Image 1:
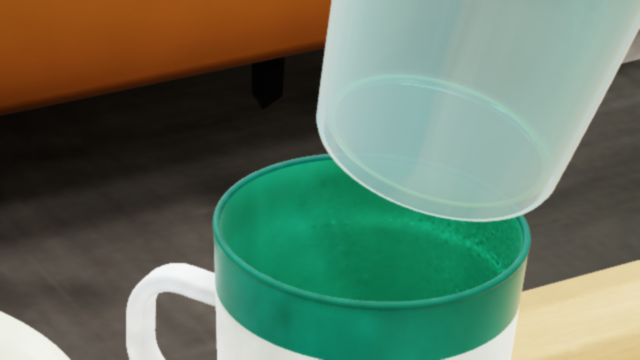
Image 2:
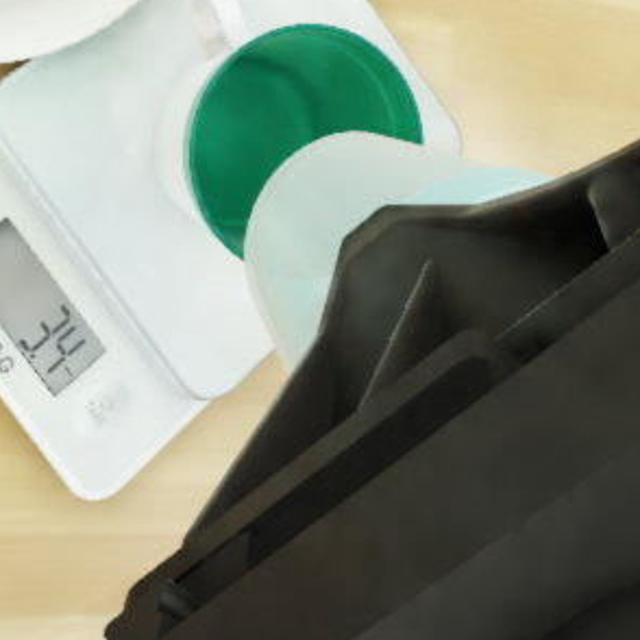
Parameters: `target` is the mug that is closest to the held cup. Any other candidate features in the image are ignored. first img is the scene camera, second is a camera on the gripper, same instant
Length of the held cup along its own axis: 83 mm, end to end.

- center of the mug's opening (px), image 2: [313, 147]
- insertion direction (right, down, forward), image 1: [-0.05, 0.89, 0.46]
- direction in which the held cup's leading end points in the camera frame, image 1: [-0.24, 0.80, 0.54]
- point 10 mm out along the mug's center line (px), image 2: [324, 148]
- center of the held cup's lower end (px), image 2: [341, 234]
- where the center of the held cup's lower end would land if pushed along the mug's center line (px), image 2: [306, 221]
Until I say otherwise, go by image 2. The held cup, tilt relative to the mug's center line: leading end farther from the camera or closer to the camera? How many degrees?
7.3° closer
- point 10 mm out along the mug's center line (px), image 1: [374, 186]
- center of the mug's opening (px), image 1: [371, 223]
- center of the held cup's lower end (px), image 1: [435, 149]
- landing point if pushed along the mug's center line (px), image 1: [426, 262]
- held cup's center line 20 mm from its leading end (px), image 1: [459, 75]
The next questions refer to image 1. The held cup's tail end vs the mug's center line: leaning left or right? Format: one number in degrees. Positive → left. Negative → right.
-11.5
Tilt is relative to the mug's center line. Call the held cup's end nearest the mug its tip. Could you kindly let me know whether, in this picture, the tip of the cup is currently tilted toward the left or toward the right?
The tip is tilted toward the left.
